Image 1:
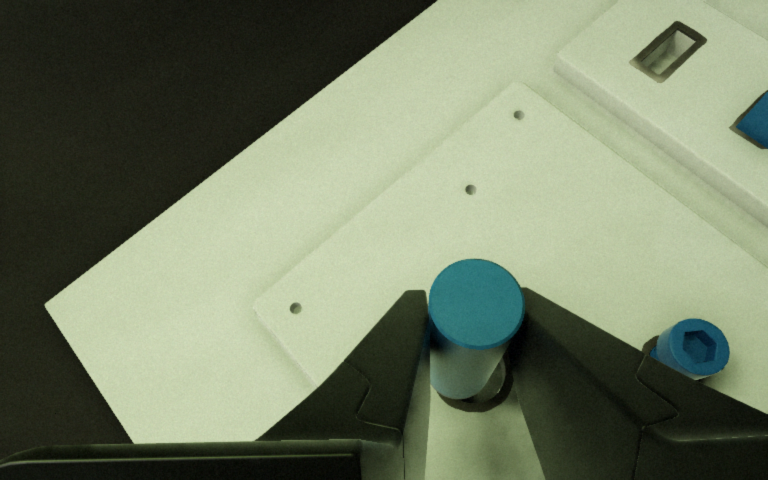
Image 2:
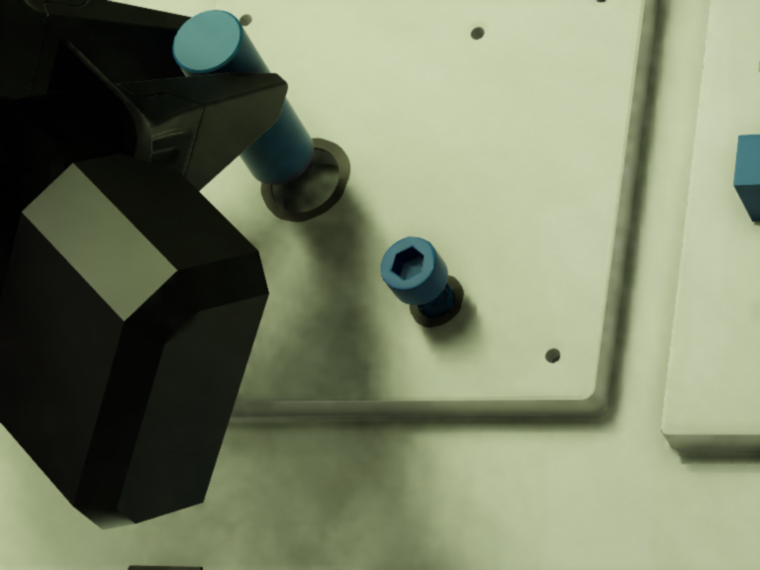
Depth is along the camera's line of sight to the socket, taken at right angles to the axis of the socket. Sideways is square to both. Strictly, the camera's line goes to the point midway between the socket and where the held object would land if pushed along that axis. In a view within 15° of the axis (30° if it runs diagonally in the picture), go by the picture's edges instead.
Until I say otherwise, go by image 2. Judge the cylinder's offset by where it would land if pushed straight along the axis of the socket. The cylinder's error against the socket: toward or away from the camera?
Away
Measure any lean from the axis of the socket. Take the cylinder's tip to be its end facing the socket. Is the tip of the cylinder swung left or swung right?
It's swung left.
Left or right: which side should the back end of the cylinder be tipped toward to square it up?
Left
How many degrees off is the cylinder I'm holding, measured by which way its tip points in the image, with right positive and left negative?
-4°
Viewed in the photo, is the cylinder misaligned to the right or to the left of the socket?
Left
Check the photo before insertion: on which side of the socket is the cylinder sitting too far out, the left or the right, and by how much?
The left, 0.8 mm
